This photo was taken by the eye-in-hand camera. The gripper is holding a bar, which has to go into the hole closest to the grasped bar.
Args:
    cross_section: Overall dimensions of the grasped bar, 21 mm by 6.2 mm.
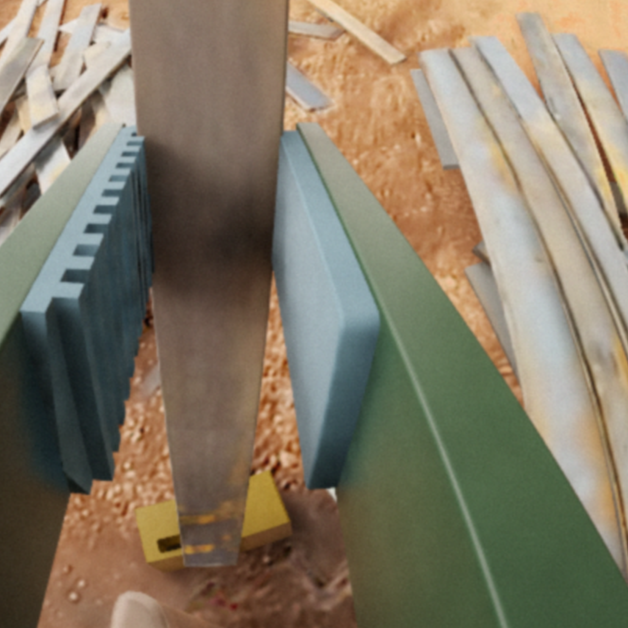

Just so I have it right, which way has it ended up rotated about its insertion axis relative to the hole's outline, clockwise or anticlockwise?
Clockwise
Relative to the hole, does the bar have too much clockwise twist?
Yes.
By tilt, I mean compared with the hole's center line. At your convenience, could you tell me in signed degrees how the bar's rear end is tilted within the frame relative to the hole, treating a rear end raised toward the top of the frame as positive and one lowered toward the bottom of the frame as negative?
+7°
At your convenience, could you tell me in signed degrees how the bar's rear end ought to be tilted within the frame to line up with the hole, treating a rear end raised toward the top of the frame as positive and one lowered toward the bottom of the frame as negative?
-7°
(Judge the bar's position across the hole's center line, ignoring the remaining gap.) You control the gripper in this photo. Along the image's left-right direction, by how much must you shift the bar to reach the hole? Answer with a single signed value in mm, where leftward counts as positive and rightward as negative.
+13.1 mm
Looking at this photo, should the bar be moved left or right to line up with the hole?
It should be moved left.
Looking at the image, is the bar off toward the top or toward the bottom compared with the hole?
It's off toward the bottom of the image.
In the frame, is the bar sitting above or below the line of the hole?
Below
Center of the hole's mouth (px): (182, 540)
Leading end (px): (210, 559)
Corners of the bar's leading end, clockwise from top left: (184, 553), (236, 551), (237, 565), (184, 566)
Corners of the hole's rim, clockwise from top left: (156, 539), (204, 527), (208, 540), (159, 553)
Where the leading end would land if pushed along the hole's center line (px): (213, 562)
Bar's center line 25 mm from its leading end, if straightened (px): (199, 548)
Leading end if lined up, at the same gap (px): (178, 537)
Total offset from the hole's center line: 16.9 mm
